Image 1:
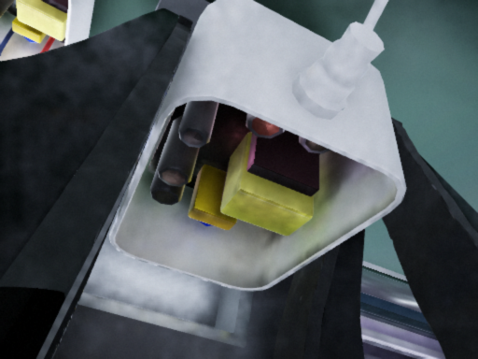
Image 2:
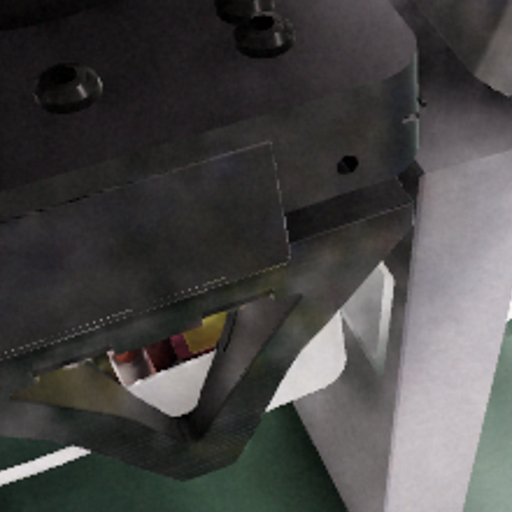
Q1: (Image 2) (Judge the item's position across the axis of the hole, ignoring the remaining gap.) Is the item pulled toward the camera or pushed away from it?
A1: pushed

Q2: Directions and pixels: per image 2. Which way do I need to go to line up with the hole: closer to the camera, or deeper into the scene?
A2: Closer to the camera.

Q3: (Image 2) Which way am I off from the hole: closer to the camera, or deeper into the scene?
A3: Deeper into the scene.

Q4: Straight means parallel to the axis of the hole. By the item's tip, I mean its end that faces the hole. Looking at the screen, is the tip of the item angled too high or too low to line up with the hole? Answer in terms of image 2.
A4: Too high

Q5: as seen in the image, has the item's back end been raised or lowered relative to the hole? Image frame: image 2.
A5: it's been lowered.

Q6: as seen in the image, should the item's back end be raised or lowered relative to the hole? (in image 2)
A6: it should be raised.

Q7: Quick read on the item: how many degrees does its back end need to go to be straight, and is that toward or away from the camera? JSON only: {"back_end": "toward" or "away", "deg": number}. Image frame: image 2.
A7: {"back_end": "toward", "deg": 7}

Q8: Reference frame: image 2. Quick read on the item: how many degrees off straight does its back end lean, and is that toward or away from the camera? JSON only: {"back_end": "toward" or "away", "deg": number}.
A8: {"back_end": "away", "deg": 7}

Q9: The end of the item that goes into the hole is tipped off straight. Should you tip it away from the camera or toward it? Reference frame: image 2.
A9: away

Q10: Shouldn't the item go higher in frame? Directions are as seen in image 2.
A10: Yes

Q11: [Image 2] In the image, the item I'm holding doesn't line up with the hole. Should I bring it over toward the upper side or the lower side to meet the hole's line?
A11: upper
